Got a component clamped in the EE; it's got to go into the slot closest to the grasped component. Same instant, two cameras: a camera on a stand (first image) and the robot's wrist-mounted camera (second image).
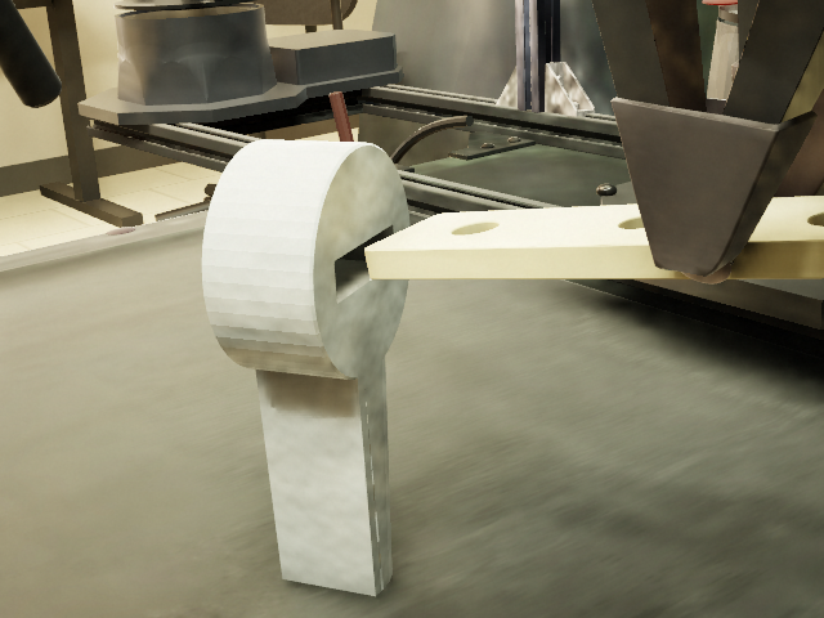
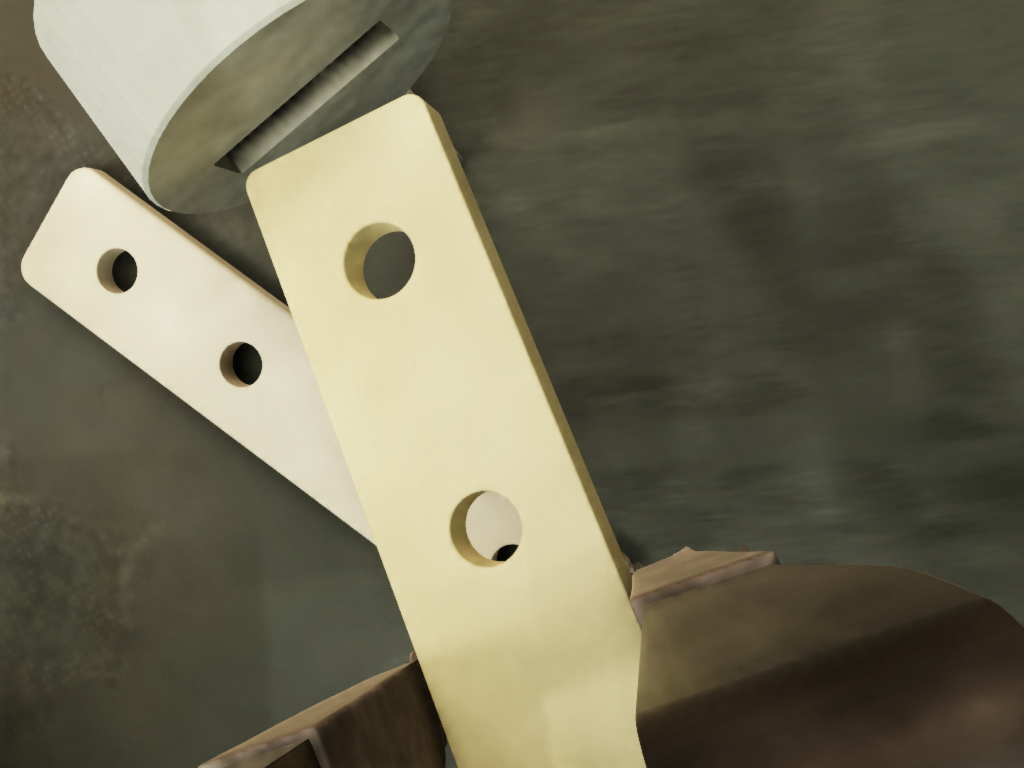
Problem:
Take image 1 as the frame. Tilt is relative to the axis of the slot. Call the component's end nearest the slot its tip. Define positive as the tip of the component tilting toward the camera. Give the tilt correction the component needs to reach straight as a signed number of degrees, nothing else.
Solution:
15.4

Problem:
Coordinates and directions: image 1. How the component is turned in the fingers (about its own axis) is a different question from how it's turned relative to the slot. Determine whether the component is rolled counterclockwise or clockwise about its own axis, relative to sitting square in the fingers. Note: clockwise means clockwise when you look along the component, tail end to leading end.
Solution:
counterclockwise
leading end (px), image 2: [335, 138]
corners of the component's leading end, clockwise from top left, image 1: [359, 249], [434, 213], [439, 241], [366, 279]
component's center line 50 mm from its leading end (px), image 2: [468, 486]
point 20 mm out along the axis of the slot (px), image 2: [392, 215]
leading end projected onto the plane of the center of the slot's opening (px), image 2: [300, 91]
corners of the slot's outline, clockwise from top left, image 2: [212, 165], [380, 19], [400, 38], [241, 174]
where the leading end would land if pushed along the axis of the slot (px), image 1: [366, 243]
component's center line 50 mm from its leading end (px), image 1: [614, 240]
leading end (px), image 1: [401, 245]
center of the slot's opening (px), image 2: [307, 100]
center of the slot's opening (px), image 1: [366, 262]
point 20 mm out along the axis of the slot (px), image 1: [454, 268]

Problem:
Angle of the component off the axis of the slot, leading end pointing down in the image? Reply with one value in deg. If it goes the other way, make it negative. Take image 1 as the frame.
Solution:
+3.8

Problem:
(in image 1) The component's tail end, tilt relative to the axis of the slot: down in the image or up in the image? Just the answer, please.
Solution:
up

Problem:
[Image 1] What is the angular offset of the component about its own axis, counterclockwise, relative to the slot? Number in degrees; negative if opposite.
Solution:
+2.0

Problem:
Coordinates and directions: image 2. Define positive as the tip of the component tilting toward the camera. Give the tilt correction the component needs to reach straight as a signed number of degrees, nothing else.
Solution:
5.8
